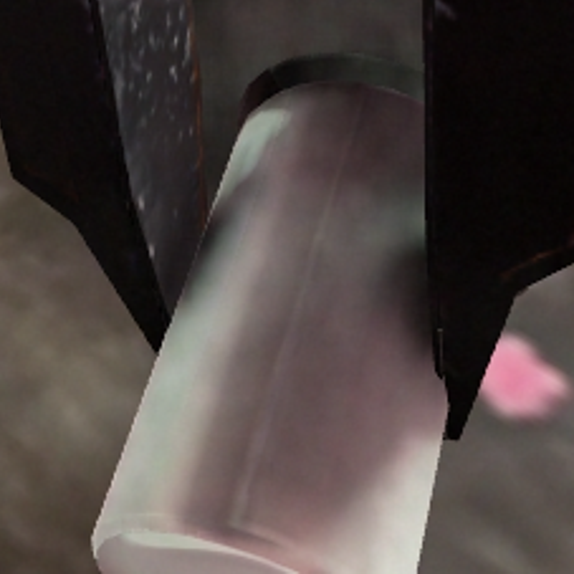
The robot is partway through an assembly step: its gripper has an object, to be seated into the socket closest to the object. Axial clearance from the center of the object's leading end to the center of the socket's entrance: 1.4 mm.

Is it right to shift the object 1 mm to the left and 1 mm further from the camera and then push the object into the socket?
Not yet. That move goes the wrong way. Shift the object 1 mm to the left and 1 mm nearer to the camera. Then guide it straight in.
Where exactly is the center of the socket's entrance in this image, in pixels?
(361, 143)
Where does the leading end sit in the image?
(362, 162)
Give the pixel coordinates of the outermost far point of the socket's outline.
(342, 216)
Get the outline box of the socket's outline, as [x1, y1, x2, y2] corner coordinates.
[237, 52, 495, 224]
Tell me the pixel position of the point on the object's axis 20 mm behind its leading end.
(321, 309)
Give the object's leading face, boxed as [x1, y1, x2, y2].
[241, 74, 491, 240]
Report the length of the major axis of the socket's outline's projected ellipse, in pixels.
264
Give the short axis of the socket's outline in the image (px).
163
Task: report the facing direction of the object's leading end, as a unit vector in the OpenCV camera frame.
[0.36, -0.71, 0.61]
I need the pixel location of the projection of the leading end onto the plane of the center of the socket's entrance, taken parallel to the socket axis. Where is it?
(364, 152)
